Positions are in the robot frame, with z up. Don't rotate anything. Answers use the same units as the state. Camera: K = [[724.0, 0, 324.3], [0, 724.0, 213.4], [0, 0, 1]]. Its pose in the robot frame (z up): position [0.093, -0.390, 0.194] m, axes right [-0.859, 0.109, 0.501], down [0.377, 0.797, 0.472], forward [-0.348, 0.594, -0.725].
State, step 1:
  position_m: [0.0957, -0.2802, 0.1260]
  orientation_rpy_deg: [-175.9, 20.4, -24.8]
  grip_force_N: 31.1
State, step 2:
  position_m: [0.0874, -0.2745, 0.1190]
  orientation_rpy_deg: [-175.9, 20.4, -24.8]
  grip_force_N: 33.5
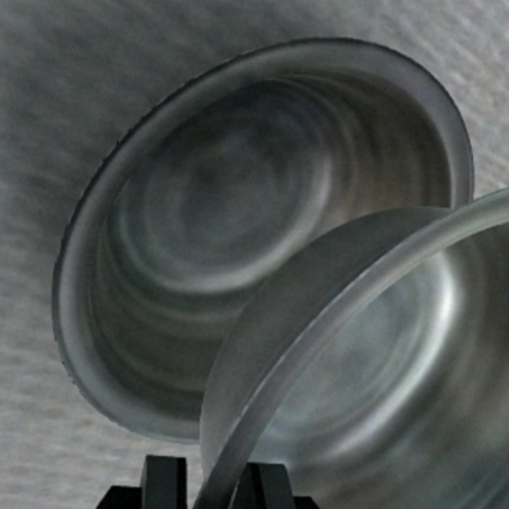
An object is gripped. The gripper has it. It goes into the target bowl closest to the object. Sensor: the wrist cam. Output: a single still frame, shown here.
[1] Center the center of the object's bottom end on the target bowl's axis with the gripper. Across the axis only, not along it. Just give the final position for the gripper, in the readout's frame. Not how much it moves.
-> [0.0849, -0.2818, 0.1190]

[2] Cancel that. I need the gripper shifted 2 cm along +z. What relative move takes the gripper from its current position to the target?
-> [0.0000, 0.0000, 0.0200]

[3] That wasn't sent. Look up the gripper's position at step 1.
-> [0.0957, -0.2802, 0.1260]
